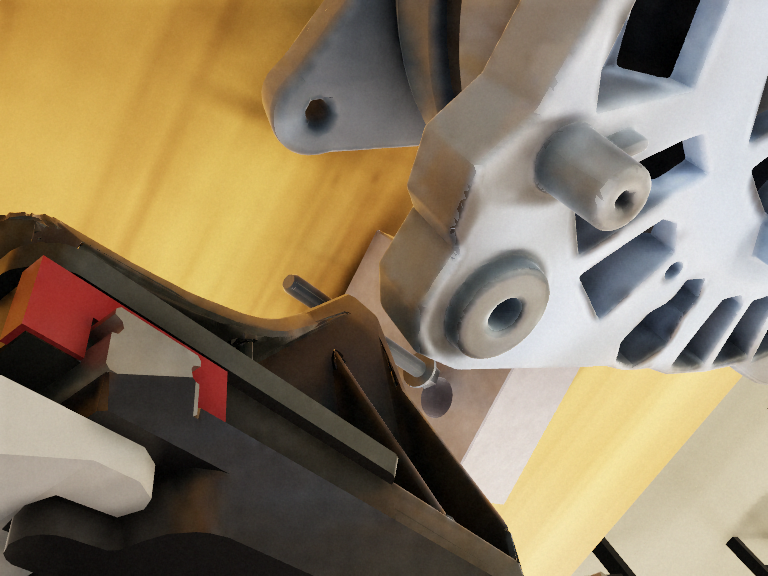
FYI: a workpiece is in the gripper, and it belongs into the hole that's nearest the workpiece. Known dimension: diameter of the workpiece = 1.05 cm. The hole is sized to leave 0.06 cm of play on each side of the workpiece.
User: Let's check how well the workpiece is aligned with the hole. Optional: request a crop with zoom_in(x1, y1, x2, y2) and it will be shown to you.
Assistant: zoom_in(350, 300, 500, 450)
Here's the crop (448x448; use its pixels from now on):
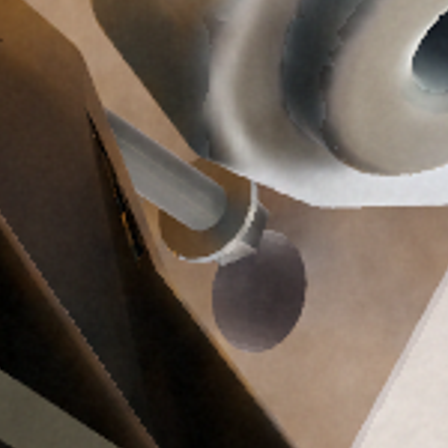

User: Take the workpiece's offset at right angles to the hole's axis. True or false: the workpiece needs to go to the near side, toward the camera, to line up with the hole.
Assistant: True

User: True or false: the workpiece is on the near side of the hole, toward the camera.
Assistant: False

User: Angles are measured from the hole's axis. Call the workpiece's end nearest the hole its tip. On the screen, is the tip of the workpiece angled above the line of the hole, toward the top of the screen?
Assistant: No

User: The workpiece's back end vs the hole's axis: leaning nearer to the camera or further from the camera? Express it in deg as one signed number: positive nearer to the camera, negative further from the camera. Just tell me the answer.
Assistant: 4.0

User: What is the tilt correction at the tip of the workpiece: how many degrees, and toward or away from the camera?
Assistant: 4.0° toward the camera

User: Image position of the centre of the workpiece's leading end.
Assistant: (239, 229)

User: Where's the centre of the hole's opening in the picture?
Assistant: (258, 290)

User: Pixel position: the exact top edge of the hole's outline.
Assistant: (273, 230)

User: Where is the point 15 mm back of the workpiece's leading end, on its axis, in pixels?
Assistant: (149, 169)

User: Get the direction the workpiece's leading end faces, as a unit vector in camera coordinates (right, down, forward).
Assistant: [0.58, 0.44, 0.68]

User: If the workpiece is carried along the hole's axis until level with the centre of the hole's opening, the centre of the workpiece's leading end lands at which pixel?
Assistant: (261, 235)

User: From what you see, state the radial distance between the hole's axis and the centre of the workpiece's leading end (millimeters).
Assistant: 5.3 mm
